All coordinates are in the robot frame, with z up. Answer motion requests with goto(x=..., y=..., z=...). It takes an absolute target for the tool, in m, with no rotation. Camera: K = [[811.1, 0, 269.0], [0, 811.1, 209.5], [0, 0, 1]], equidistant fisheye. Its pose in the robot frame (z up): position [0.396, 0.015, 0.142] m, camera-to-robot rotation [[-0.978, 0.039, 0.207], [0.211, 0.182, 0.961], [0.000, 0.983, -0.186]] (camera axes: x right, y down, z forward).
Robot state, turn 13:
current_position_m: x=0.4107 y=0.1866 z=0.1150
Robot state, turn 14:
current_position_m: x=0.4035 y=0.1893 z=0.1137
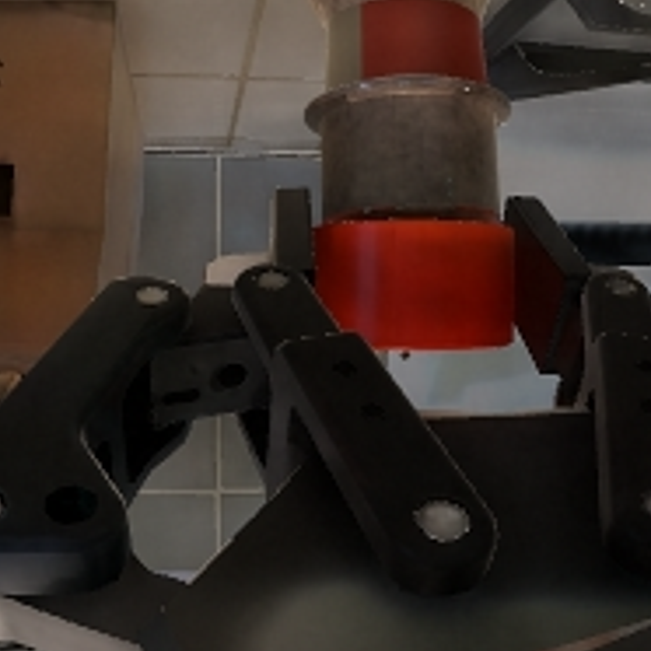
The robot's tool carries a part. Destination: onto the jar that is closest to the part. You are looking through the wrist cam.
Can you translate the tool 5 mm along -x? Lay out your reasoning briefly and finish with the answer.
Now at x=0.4035 y=0.1893 z=0.1137
Move by x=-0.0050 y=0.0000 z=0.0000
x: 0.4035 - 0.0050 = 0.3985
y: 0.1893 + 0.0000 = 0.1893
z: 0.1137 + 0.0000 = 0.1137
So: goto(x=0.3985, y=0.1893, z=0.1137)

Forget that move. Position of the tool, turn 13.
x=0.4107 y=0.1866 z=0.1150

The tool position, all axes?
x=0.4035 y=0.1893 z=0.1137
